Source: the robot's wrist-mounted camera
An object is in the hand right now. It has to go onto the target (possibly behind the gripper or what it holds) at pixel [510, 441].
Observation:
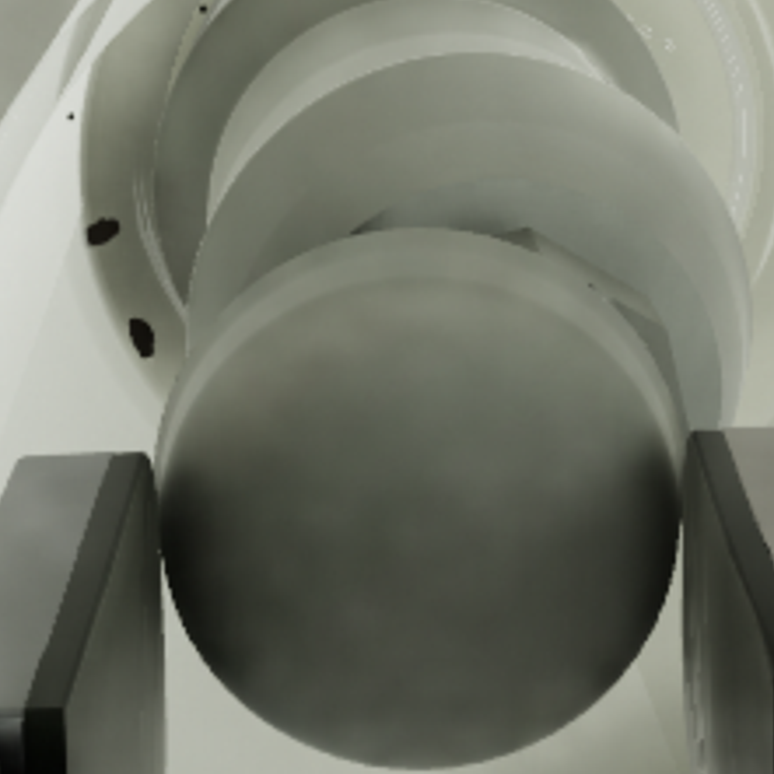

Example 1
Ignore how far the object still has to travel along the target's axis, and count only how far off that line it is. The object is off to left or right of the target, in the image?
Left
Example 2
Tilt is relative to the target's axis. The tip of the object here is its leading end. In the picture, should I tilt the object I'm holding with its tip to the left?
Yes
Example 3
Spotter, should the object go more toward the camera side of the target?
No
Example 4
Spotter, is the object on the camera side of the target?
Yes
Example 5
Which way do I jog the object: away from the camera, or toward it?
away
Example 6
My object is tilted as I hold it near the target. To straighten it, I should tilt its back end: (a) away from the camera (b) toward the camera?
a
